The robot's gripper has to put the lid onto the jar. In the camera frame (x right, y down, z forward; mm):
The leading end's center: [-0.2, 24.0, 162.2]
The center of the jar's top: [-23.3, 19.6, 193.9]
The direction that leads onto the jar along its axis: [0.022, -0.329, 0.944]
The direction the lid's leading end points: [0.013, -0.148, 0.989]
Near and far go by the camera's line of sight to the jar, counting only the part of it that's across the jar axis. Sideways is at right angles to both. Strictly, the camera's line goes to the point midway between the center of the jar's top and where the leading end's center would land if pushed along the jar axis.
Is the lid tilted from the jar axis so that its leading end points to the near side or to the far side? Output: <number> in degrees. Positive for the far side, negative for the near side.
+11
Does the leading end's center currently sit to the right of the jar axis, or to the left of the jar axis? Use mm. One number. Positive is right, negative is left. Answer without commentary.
+22.1
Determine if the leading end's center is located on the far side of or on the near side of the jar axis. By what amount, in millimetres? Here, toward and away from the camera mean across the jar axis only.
10.7 mm to the near side
